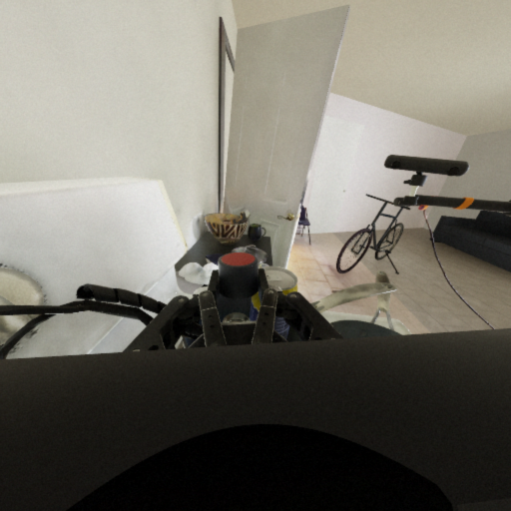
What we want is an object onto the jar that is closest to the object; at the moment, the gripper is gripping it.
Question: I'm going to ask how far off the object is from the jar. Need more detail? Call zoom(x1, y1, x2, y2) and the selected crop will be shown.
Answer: zoom(190, 240, 310, 360)
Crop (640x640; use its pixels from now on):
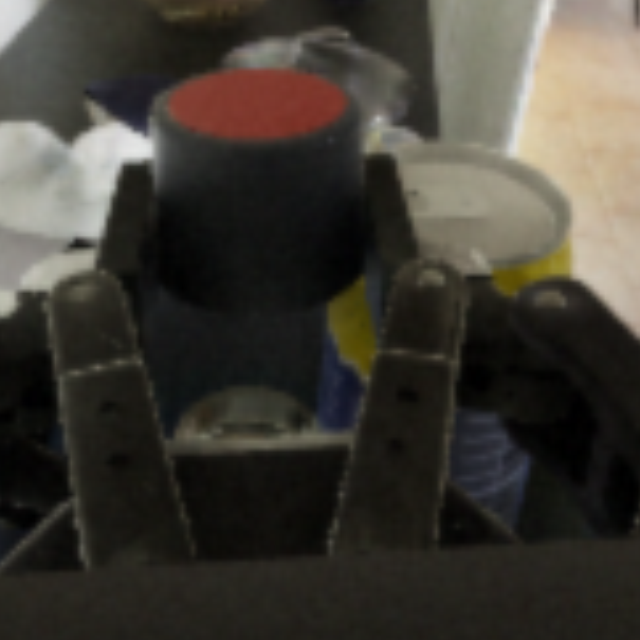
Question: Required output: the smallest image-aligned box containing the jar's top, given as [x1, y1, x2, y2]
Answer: [174, 386, 323, 498]
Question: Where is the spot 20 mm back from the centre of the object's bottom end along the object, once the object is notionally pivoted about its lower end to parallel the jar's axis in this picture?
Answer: (266, 169)
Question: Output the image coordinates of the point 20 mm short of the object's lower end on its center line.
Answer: (259, 165)
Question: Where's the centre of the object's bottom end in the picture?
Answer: (261, 253)
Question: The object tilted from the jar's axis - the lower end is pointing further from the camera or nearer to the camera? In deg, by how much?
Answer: Nearer, 3 degrees
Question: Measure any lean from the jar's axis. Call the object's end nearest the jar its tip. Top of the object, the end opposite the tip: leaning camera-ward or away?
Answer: Away
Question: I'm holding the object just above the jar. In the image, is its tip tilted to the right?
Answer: Yes
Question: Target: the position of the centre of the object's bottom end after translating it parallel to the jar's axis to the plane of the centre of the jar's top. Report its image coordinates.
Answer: (249, 432)
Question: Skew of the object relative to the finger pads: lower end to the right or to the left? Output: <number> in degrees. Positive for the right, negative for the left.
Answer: 0
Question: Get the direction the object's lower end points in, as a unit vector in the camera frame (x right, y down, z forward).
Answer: [-0.02, 0.93, 0.37]
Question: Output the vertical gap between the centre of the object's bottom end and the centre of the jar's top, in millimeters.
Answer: 49 mm
